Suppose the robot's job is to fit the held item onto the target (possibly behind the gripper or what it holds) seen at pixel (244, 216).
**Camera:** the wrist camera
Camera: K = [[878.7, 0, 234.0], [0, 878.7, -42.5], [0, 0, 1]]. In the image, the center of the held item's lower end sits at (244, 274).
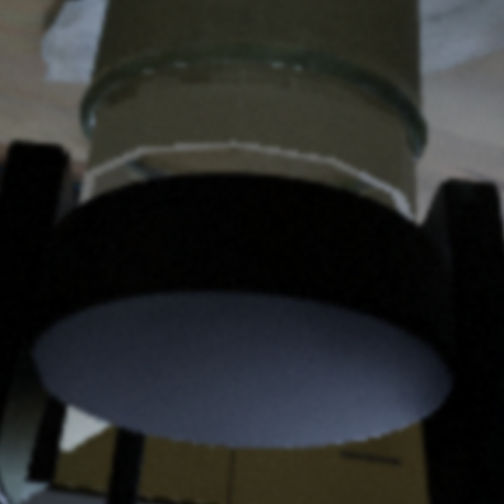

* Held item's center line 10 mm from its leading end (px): (240, 354)
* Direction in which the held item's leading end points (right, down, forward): [0.06, -0.70, 0.71]
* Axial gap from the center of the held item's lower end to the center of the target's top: 0.007 m
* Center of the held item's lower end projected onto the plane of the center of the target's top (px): (249, 217)
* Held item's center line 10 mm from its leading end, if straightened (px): (237, 358)
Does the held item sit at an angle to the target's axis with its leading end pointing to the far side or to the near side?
Far side
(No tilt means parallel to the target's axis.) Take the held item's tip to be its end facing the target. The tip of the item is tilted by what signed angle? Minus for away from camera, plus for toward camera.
-8.1°
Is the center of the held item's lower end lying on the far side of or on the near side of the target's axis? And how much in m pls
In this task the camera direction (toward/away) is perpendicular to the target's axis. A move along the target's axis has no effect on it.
0.000 m
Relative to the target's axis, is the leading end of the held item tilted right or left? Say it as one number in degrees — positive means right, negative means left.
-1.3
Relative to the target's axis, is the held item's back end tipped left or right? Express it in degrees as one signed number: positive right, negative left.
1.3
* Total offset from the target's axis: 0.001 m
